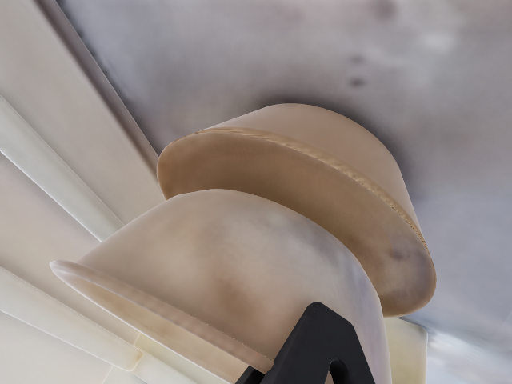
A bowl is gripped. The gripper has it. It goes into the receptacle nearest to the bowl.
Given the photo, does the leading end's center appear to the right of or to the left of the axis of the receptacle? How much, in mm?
Left, 1.3 mm
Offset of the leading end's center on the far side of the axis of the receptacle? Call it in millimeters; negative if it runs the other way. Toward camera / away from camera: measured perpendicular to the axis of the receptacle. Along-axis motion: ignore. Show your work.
Leading end at (268, 253), receptacle at (278, 240)
Gap along the axis ≈ 3.0 mm
Pushed straight in, it lands at (271, 249)
Its miss has a component of 10.6 px further from the camera
Scale that way ≈ 0.83 px/mm
Offset = 10.6 / 0.83 = 12.8 mm
Answer: 12.8
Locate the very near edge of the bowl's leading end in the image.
(291, 207)
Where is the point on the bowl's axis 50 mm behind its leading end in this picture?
(221, 351)
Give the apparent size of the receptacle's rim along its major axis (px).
296 px
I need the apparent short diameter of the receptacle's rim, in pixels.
134 px
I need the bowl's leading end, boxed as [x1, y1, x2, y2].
[182, 187, 370, 305]
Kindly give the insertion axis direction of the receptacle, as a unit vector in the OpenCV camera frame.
[0.45, -0.73, 0.51]
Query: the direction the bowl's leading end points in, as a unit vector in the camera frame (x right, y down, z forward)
[0.43, -0.74, 0.52]
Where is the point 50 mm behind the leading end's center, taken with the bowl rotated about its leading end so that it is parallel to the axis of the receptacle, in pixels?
(219, 350)
